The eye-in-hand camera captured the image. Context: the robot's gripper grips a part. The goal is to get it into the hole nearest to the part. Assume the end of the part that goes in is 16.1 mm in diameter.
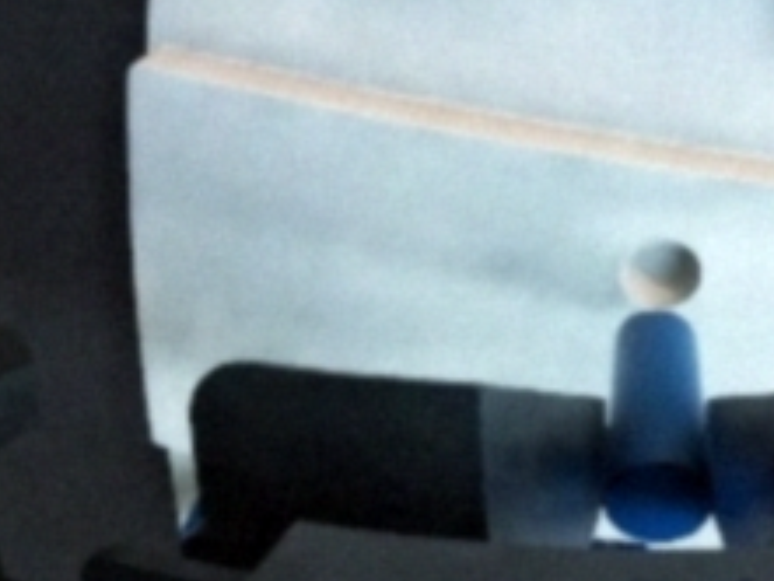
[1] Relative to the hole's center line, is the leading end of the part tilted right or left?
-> Right
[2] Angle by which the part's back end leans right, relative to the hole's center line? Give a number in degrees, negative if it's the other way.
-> -2
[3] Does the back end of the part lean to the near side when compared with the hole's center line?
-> Yes
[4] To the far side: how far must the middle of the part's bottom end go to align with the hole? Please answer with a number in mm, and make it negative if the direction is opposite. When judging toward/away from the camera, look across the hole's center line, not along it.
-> -4.3
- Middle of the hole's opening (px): (660, 275)
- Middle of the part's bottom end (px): (656, 344)
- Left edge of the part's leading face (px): (614, 346)
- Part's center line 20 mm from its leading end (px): (656, 400)
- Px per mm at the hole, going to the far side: 4.1
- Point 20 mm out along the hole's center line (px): (665, 327)
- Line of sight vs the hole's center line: 30 degrees
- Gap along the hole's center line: 19.5 mm
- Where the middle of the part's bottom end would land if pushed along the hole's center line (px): (652, 292)
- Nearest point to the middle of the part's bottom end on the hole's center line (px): (665, 325)
